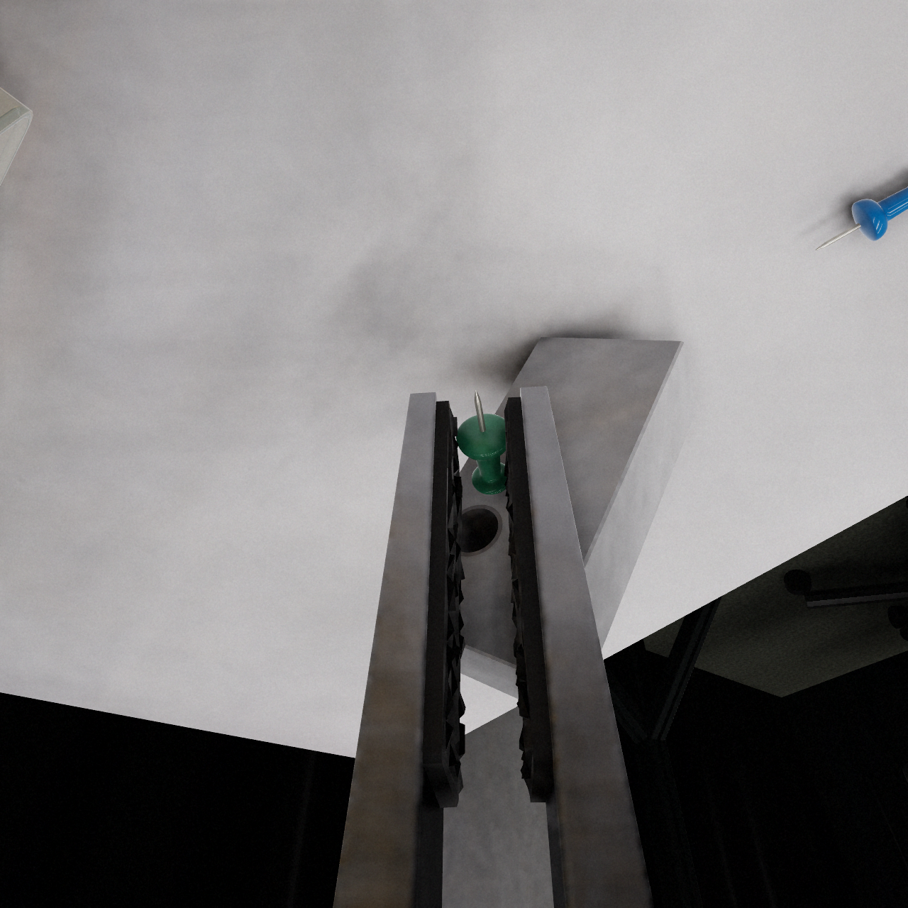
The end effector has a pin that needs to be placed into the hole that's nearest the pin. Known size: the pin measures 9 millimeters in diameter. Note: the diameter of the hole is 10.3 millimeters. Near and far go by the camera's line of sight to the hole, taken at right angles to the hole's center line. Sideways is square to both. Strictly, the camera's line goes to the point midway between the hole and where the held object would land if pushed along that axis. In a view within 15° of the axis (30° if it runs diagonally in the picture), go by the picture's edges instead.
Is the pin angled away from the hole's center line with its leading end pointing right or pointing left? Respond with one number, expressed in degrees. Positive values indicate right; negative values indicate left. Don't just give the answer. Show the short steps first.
Leading end at (491, 479)
20 mm back along its center line: (476, 399)
If it were straight, that would be at (446, 400)
The difference has a component of 25.4 px right
At about 6.57 px/mm, that's 25.4 / 6.57 = 3.9 mm
Its rear end leans asin(3.9 / 20) = 11° that way, so its leading end points left
Answer: -11

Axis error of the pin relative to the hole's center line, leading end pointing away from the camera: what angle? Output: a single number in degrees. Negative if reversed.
9

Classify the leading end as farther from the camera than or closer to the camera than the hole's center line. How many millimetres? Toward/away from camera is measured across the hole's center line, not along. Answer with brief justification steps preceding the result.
Leading end at (491, 479), hole at (473, 529)
Gap along the axis ≈ 14.8 mm
Pushed straight in, it lands at (518, 525)
Its miss has a component of 20.0 px closer to the camera
Scale that way ≈ 3.96 px/mm
Offset = 20.0 / 3.96 = 5.1 mm
Answer: 5.1 mm closer

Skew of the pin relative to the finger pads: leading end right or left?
Right
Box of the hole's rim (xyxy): [449, 508, 498, 552]
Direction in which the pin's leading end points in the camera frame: [0.16, 0.63, 0.76]
